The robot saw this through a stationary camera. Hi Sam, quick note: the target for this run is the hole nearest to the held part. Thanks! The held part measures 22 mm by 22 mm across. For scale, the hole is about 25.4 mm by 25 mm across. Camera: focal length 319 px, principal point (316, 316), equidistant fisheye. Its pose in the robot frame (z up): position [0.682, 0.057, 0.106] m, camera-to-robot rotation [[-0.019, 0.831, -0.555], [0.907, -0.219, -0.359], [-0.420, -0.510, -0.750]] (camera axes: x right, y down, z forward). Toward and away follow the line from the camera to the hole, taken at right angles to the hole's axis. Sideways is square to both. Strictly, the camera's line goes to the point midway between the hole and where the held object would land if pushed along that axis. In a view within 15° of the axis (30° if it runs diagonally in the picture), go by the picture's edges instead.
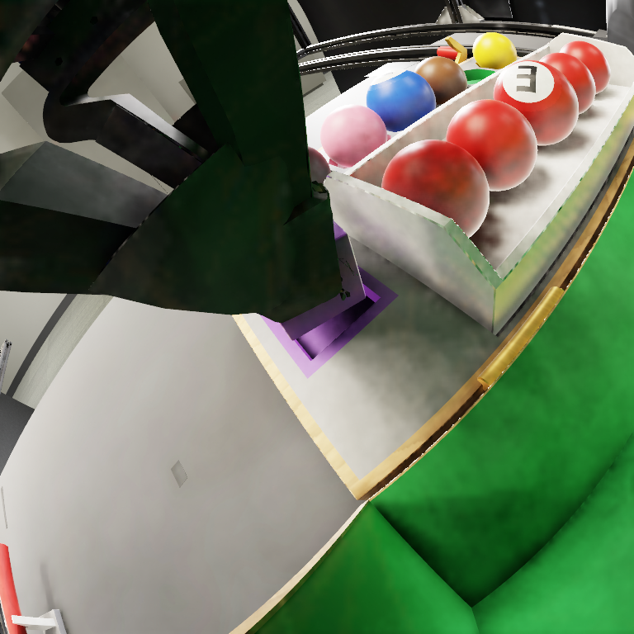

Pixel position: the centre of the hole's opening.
(320, 304)
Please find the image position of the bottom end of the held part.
(312, 294)
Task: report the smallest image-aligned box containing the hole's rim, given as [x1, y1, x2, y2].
[269, 257, 380, 361]
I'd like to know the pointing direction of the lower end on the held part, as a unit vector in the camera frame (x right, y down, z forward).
[0.29, 0.57, 0.77]
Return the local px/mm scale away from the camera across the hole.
2.6
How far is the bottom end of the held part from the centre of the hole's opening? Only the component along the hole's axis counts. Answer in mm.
5.7 mm
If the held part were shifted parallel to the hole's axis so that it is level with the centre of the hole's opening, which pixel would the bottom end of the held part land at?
(321, 305)
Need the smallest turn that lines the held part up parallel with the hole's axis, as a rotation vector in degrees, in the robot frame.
[8, 2, 0]
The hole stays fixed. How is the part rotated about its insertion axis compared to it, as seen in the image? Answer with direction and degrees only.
clockwise 7 degrees
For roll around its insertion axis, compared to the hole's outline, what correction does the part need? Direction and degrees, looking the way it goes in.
Counterclockwise 7°
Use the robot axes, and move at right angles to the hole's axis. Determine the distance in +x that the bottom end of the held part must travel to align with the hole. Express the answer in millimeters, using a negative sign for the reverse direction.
-0.3
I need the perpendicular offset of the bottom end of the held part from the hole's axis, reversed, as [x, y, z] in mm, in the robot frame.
[-0.3, -0.1, 0.0]
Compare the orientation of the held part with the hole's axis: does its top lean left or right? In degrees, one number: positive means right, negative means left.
8
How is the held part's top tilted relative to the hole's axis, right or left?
Right
